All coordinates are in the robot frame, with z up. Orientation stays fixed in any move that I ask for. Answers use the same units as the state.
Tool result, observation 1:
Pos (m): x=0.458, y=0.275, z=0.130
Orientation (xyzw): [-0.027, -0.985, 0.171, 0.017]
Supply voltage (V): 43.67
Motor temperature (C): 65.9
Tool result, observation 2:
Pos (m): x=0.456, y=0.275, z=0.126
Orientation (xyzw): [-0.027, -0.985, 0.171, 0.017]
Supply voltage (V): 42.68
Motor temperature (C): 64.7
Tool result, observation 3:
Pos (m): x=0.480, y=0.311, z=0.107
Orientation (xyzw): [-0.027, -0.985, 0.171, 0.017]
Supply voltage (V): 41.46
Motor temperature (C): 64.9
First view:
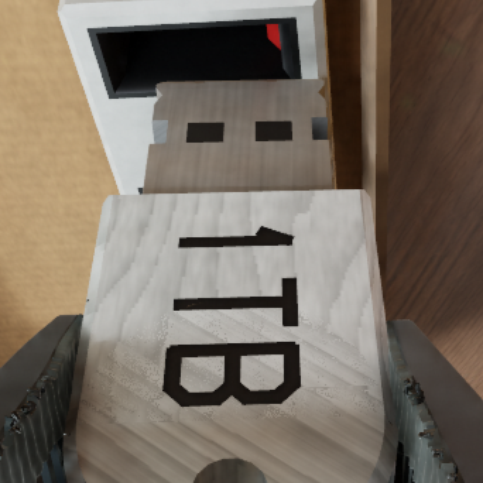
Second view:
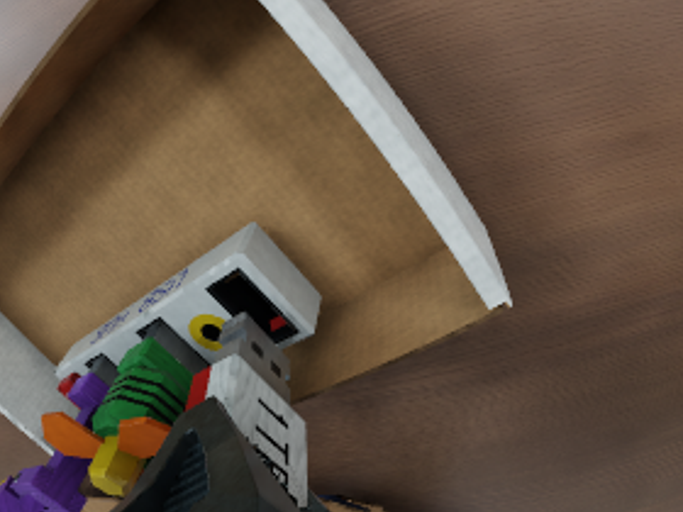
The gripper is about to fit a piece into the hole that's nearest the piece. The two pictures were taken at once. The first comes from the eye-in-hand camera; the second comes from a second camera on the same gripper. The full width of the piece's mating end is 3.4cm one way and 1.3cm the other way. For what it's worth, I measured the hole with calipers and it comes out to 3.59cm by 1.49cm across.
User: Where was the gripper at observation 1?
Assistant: x=0.458, y=0.275, z=0.130
